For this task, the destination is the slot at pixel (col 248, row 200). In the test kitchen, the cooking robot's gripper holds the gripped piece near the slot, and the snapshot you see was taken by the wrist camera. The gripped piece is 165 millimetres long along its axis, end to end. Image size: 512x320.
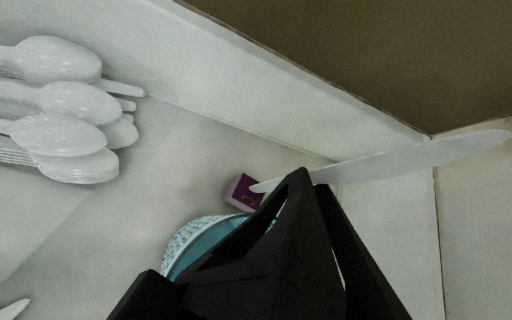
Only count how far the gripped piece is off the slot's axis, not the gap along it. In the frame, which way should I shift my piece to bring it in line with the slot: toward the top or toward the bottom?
bottom
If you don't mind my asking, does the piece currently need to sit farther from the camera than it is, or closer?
closer
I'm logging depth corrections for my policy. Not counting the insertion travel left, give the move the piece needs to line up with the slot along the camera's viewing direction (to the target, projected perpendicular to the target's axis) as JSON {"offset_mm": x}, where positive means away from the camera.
{"offset_mm": -5.1}
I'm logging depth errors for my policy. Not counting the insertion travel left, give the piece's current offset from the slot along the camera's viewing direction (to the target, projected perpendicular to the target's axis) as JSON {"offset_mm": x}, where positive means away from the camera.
{"offset_mm": 5.1}
